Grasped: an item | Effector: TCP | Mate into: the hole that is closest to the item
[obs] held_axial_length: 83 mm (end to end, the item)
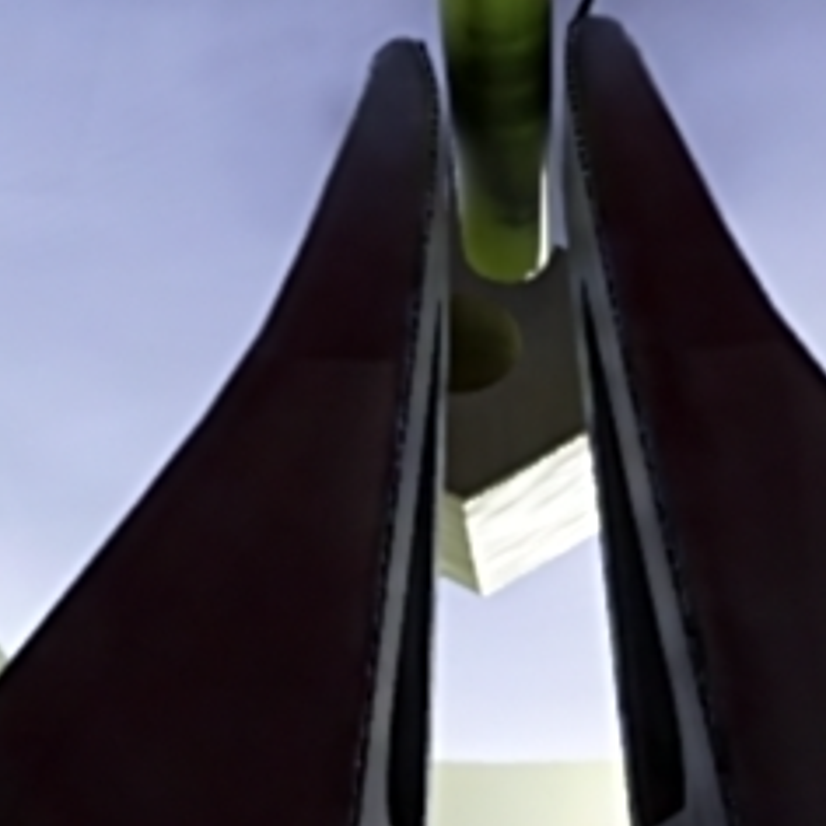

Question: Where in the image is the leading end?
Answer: (508, 248)
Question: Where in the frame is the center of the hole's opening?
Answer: (459, 343)
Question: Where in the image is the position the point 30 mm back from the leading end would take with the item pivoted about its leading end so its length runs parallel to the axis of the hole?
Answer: (496, 63)
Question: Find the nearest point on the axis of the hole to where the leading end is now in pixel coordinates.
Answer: (451, 286)
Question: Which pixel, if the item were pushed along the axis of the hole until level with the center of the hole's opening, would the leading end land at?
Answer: (512, 308)
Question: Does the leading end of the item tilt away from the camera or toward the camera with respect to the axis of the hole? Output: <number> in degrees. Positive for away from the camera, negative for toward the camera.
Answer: -3
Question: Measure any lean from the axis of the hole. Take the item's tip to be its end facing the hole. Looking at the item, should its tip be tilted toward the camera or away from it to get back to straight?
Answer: away
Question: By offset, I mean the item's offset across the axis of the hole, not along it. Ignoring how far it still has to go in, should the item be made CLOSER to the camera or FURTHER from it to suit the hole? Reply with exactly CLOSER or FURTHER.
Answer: CLOSER
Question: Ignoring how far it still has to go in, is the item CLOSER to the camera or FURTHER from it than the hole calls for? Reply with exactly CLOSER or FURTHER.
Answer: FURTHER
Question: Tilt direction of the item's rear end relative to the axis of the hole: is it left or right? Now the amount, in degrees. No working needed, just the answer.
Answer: Right, 1 deg
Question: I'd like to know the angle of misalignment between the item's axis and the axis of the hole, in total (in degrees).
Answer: 3 deg
